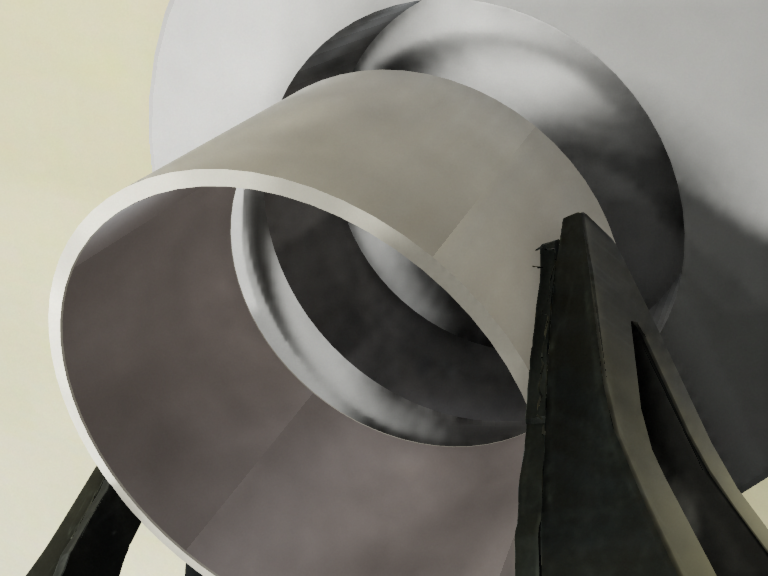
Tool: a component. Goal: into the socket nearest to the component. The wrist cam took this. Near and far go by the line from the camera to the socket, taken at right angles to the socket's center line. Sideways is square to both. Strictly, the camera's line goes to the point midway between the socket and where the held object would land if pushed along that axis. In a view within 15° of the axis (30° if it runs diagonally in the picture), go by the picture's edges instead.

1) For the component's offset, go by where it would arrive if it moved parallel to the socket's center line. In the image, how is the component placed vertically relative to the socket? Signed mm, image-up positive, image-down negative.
-0.9 mm
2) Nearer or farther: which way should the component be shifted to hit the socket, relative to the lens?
Nearer
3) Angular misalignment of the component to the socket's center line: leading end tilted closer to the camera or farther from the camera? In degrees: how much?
0°
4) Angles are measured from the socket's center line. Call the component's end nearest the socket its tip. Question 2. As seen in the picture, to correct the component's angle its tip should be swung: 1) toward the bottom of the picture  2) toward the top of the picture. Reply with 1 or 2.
1
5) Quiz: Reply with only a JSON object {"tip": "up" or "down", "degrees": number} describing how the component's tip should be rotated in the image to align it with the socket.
{"tip": "down", "degrees": 4}
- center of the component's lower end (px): (404, 283)
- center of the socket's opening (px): (449, 232)
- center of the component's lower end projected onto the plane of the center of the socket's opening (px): (412, 275)
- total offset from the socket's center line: 12.8 mm
